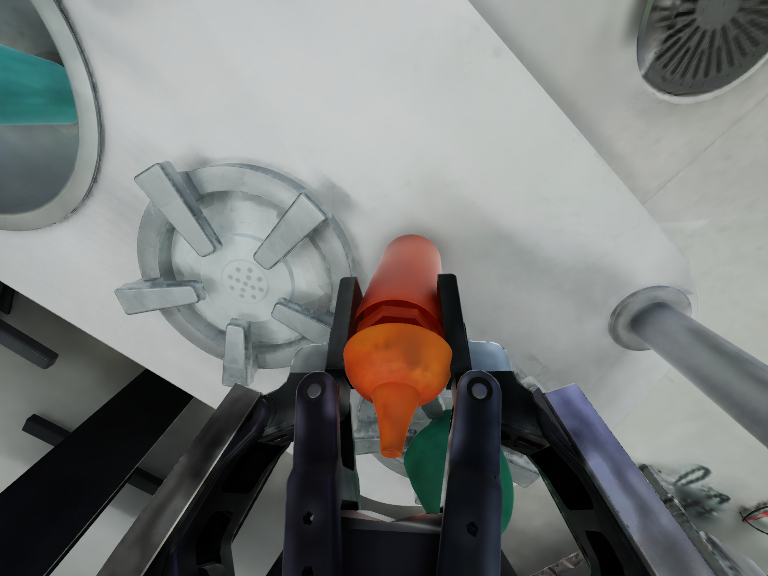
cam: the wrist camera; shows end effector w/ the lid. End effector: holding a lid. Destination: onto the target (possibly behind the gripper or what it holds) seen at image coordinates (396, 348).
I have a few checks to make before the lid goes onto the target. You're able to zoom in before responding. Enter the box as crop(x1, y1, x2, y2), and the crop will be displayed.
crop(290, 270, 550, 530)
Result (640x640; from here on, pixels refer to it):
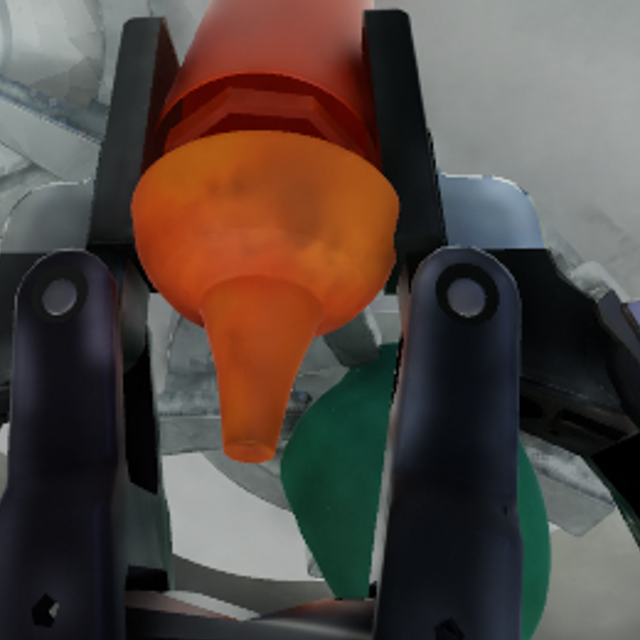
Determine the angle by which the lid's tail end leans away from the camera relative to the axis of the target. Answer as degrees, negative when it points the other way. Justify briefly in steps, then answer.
Leading end at [265, 219]
20 mm back along its center line: [263, 367]
If it were straight, that would be at [260, 335]
The difference has a component of 36.6 px further from the camera
At about 6.79 px/mm, that's 36.6 / 6.79 = 5.4 mm
Its tail end leans asin(5.4 / 20) = 16° that way, so its leading end points nearer to the camera
Answer: 16
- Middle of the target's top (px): [262, 193]
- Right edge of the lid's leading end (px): [400, 225]
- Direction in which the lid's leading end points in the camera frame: [0.05, -0.64, 0.77]
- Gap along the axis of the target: 5.4 mm
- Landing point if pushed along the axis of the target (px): [266, 195]
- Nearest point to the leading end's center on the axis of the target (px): [261, 218]
